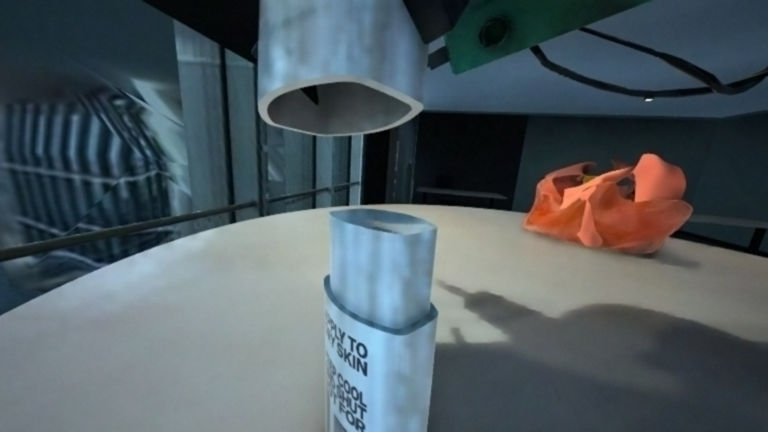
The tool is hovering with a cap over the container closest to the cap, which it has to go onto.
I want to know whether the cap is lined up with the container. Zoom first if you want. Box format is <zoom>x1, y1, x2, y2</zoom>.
<zoom>50, 0, 480, 430</zoom>
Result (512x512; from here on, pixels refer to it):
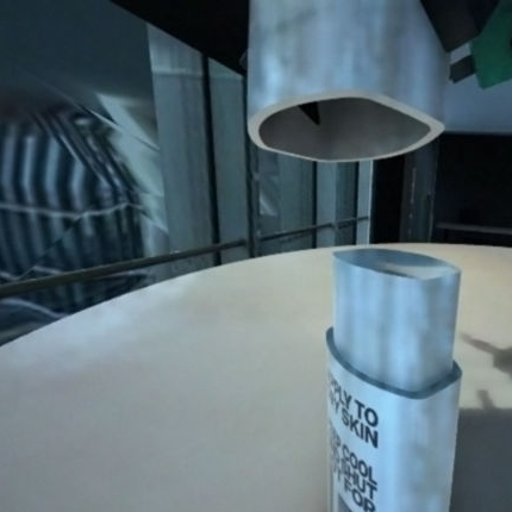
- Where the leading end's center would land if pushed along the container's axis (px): [336, 272]
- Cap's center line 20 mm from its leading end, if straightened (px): [335, 26]
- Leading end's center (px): [335, 140]
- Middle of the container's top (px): [390, 258]
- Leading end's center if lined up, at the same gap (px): [394, 154]
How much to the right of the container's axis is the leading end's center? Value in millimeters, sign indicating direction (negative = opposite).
-13.2
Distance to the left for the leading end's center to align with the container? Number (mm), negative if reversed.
-13.2
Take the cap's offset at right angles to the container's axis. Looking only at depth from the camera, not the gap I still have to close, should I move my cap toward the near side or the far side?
Toward the far side.
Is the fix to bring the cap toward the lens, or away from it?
Away from the lens, 15.3 mm.
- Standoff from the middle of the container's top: 27.4 mm
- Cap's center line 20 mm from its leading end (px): [340, 35]
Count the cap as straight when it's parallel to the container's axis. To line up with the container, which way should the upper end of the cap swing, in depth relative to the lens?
Toward the lens
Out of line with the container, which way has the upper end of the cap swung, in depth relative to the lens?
Away from the lens
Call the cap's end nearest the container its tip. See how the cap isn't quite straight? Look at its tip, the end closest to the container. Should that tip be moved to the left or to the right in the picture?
Right
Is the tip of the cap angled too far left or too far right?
Too far left
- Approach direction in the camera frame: [-0.04, 0.98, 0.21]
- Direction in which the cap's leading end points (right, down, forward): [-0.06, 0.99, 0.08]
